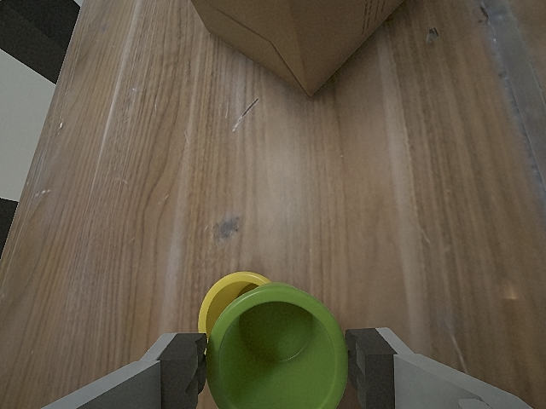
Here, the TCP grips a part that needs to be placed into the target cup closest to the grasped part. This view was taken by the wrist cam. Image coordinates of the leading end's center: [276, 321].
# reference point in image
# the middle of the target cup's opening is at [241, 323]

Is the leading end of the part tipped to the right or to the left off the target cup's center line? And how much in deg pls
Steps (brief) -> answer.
Leading end at [276, 321]
30 mm back along its center line: [276, 353]
If it were straight, that would be at [257, 339]
The difference has a component of 18.6 px to the right
At about 2.52 px/mm, that's 18.6 / 2.52 = 7.4 mm
Its rear end leans asin(7.4 / 30) = 14° that way, so its leading end points to the left
Answer: left, 14°

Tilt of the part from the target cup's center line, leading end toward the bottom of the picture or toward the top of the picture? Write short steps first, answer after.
Leading end at [276, 321]
30 mm back along its center line: [276, 353]
If it were straight, that would be at [257, 339]
The difference has a component of 13.3 px toward the bottom of the picture
At about 2.95 px/mm, that's 13.3 / 2.95 = 4.5 mm
Its rear end leans asin(4.5 / 30) = 9° that way, so its leading end points toward the top of the picture
Answer: up

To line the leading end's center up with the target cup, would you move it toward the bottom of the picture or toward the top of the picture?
down

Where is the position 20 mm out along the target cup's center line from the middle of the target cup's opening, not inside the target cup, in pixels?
[224, 333]

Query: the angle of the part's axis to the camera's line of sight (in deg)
21°

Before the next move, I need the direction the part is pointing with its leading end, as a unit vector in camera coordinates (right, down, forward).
[0.01, 0.11, 0.99]

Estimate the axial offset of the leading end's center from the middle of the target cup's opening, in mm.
5.9 mm

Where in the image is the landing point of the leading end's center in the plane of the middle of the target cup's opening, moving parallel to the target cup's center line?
[278, 318]

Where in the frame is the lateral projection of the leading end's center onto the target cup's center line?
[237, 326]

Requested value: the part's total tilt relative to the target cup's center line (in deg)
17°

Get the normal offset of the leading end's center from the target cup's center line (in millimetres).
21.6 mm
